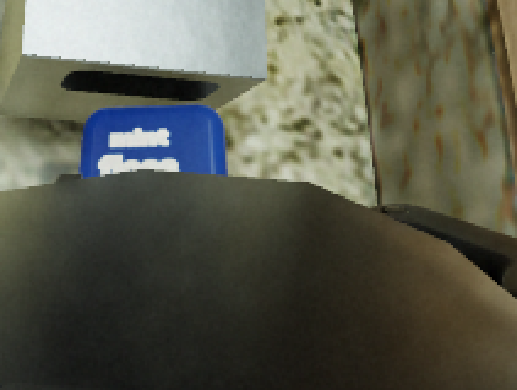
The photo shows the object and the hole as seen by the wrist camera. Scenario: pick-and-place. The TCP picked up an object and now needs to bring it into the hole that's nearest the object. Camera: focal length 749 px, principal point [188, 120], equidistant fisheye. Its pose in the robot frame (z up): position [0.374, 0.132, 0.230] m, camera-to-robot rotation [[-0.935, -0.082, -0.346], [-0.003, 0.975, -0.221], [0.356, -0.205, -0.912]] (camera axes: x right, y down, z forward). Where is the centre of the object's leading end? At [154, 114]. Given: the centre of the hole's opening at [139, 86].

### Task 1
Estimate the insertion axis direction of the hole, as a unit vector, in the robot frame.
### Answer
[0.00, -1.00, 0.00]
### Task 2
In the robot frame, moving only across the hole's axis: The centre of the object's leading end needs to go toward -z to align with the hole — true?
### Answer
yes
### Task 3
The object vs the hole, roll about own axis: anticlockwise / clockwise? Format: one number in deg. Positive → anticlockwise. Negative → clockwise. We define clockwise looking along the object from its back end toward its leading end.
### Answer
23
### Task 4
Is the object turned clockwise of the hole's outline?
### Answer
No.
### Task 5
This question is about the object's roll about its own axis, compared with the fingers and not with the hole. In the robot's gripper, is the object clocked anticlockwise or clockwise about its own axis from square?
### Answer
anticlockwise
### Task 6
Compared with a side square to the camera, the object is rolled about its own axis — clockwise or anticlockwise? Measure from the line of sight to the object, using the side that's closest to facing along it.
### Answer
anticlockwise
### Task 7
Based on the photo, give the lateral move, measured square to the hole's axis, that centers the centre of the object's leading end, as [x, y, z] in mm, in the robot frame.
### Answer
[2.0, 0.0, -7.7]
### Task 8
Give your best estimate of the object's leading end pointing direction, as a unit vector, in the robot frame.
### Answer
[-0.08, -0.97, -0.23]
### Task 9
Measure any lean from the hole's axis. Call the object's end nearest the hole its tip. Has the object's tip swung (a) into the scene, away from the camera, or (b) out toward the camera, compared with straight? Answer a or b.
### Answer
a
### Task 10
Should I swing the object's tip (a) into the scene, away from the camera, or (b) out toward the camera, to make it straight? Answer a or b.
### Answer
b
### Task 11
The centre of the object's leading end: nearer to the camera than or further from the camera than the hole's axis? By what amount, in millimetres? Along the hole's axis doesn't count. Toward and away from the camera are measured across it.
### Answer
Unclear from this view: somewhere between 13.0 mm nearer and 2.0 mm nearer. A closer look or another angle would help.
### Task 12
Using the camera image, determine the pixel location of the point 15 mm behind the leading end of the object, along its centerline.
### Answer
[154, 167]
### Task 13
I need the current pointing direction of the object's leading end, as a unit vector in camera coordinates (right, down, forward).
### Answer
[0.00, -0.89, 0.45]
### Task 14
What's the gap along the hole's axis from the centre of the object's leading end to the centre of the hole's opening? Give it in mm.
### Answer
9.3 mm
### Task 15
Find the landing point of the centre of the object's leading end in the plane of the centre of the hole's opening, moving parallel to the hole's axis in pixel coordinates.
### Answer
[155, 79]
